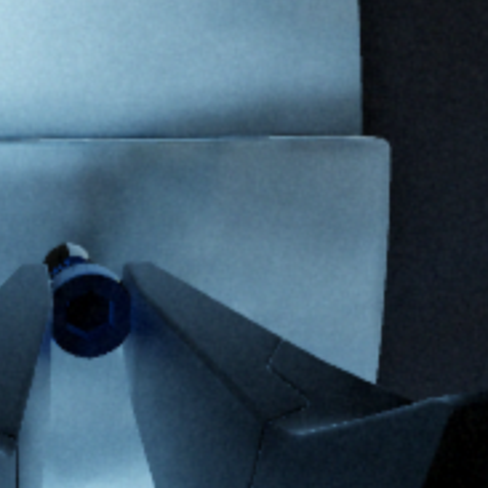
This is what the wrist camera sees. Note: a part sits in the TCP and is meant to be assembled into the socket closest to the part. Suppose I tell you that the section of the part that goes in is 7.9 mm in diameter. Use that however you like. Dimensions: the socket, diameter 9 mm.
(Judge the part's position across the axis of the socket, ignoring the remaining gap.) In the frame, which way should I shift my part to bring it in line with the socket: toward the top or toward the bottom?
top
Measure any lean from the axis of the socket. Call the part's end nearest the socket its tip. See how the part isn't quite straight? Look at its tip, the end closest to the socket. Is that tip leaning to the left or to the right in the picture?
Right
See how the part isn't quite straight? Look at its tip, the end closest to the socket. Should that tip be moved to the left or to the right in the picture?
Left
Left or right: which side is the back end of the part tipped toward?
Left
